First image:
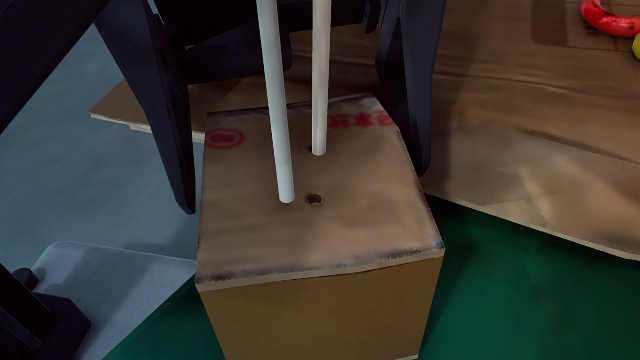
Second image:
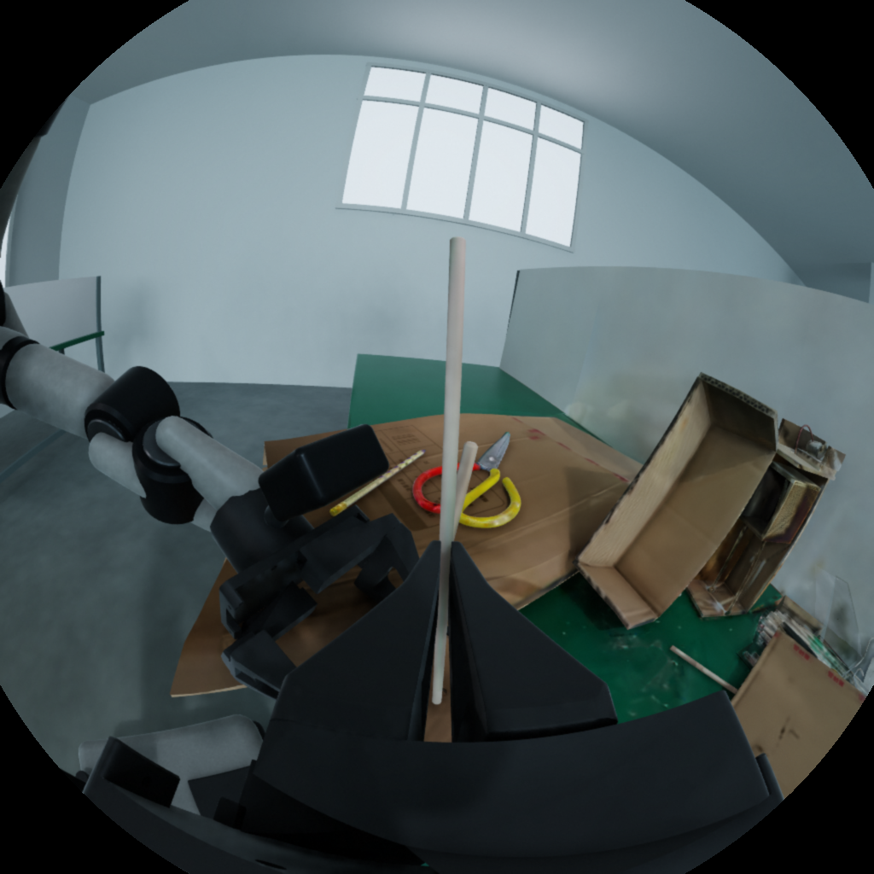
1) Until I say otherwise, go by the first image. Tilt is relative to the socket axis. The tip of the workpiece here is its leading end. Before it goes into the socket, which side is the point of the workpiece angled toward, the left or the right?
It's angled toward the left.
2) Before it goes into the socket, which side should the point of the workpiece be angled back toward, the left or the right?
It should be angled back toward the right.
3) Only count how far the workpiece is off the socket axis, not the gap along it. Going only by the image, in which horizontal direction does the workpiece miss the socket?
Leftward
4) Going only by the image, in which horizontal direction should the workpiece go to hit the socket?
Rightward
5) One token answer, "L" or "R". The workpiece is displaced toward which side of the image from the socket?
L
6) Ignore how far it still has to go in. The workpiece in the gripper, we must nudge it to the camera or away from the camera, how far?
Away from the camera, 1 mm.
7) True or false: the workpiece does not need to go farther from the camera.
False
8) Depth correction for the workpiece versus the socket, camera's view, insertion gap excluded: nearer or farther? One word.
farther
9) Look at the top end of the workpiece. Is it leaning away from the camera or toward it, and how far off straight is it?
Away from the camera, 9 degrees
